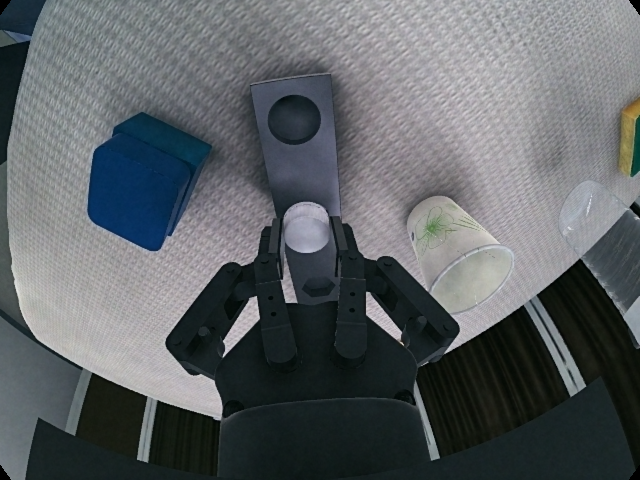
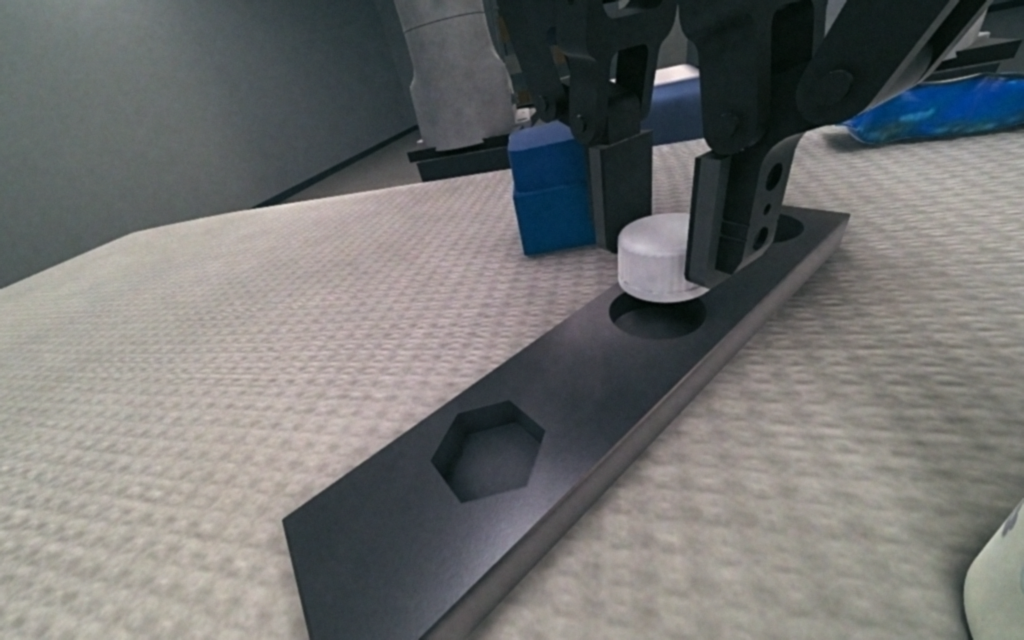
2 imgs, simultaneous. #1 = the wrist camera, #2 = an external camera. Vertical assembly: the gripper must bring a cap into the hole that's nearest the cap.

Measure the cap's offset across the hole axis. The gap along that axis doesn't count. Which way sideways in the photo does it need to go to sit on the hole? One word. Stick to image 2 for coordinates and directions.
left
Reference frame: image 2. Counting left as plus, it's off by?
-3 mm
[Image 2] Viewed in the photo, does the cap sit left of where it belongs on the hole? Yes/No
No
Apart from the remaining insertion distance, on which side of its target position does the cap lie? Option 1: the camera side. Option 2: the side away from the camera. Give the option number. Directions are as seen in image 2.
2
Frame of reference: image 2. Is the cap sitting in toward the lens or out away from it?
out
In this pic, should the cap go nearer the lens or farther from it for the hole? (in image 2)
Nearer
